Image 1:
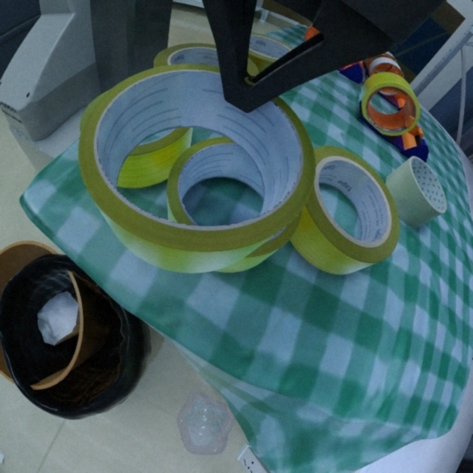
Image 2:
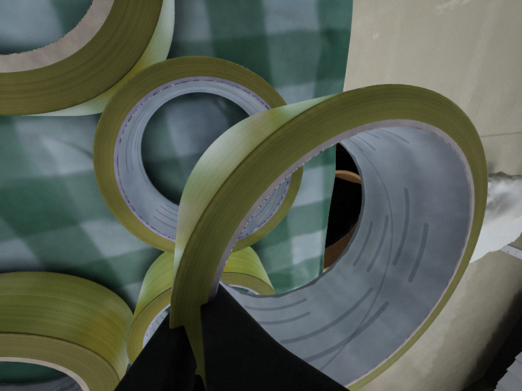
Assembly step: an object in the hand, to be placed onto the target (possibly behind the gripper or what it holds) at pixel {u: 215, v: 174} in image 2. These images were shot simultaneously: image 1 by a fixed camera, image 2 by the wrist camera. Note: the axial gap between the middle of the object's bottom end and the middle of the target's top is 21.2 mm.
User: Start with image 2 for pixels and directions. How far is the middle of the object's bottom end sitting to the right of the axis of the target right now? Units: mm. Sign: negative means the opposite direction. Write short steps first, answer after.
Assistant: Leading end at (291, 220), target at (215, 174)
Gap along the axis ≈ 21.2 mm
Pushed straight on, it lands at (273, 202)
Its miss has a component of 57.1 px to the right
Scale that way ≈ 2.01 px/mm
Offset = 57.1 / 2.01 = 28.4 mm
=> +28.4
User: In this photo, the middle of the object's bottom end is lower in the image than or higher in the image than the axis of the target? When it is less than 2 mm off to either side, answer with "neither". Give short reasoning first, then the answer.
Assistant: Leading end at (291, 220), target at (215, 174)
Gap along the axis ≈ 21.2 mm
Pushed straight on, it lands at (273, 202)
Its miss has a component of 34.1 px toward the bottom of the picture
Scale that way ≈ 1.93 px/mm
Offset = 34.1 / 1.93 = 17.7 mm
=> lower
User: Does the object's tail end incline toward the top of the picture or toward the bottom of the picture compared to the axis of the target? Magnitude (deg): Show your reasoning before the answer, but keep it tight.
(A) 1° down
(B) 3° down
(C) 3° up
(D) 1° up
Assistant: Leading end at (291, 220)
30 mm back along its center line: (339, 262)
If it were straight, that would be at (336, 267)
The difference has a component of 4.2 px toward the top of the picture
At about 2.75 px/mm, that's 4.2 / 2.75 = 1.5 mm
Its tail end leans asin(1.5 / 30) = 3° that way, so its leading end points toward the bottom of the picture
=> C
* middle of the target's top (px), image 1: (239, 187)
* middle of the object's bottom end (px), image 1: (192, 182)
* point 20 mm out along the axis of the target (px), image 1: (248, 169)
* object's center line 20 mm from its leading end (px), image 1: (197, 159)
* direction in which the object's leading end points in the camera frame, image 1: [-0.27, 0.30, 0.92]
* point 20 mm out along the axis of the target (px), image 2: (221, 188)
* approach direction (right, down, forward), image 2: [-0.31, -0.35, 0.88]
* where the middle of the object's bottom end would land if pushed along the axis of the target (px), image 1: (189, 202)
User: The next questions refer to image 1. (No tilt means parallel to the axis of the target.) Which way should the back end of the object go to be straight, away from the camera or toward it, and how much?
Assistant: Away from the camera, 3 degrees.
